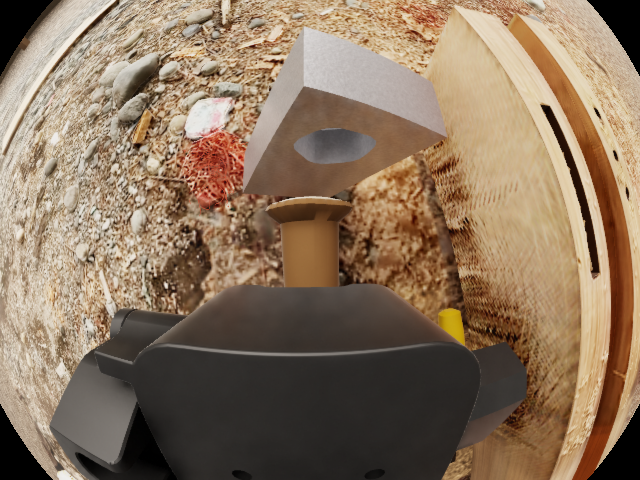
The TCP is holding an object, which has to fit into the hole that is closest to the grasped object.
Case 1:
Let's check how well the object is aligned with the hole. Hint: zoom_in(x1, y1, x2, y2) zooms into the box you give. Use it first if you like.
zoom_in(190, 40, 440, 290)
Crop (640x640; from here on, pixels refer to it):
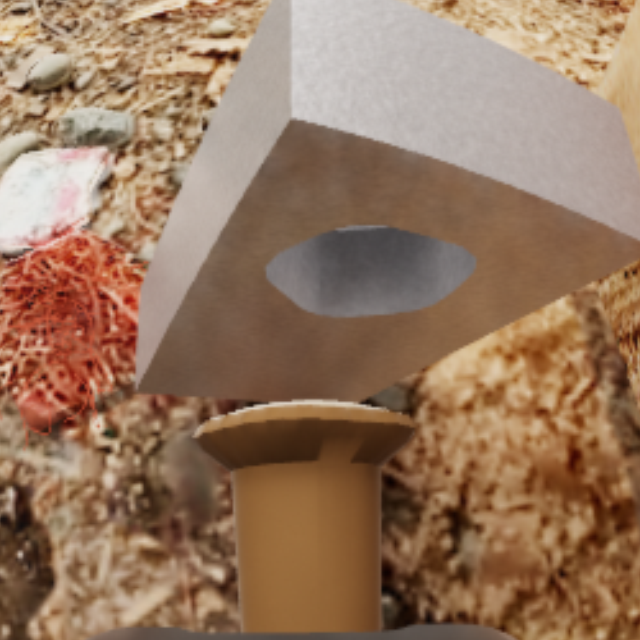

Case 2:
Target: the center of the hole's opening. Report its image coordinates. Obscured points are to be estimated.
(371, 277)

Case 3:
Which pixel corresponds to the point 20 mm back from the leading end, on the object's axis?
(306, 492)

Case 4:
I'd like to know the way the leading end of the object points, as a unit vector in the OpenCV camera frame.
[-0.04, -1.00, 0.04]

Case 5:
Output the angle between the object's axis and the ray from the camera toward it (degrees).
78

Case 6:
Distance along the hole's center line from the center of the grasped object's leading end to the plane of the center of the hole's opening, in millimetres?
36.1 mm

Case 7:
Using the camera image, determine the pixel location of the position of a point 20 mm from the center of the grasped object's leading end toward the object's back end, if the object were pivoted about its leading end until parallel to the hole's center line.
(306, 492)

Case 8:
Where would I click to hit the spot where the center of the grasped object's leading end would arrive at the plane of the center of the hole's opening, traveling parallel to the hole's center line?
(300, 278)

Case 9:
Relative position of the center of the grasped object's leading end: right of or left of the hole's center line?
left

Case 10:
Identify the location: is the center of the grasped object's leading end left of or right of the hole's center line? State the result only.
left

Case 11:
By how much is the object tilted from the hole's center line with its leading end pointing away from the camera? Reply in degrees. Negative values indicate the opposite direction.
-3

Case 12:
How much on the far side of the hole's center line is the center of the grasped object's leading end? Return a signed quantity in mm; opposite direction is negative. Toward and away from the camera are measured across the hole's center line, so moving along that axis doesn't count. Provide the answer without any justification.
-0.9

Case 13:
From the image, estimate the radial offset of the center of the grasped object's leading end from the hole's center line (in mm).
18.3
